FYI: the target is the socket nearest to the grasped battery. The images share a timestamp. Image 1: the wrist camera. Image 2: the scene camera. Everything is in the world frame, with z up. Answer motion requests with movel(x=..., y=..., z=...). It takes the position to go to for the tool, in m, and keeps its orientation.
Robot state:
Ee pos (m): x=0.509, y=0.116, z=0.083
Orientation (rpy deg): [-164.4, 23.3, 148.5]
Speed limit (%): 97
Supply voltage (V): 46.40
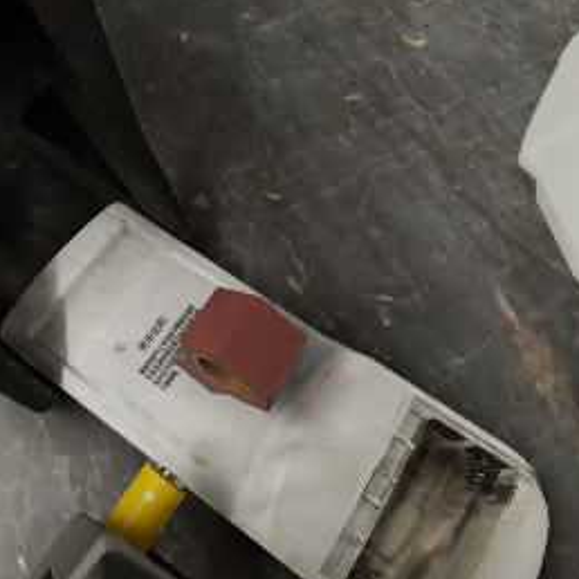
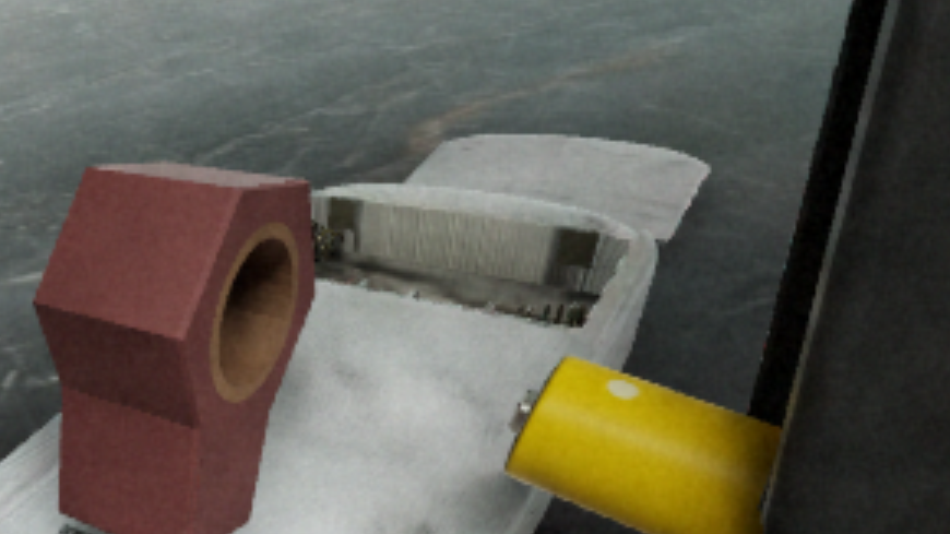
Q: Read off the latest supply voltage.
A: 46.40 V
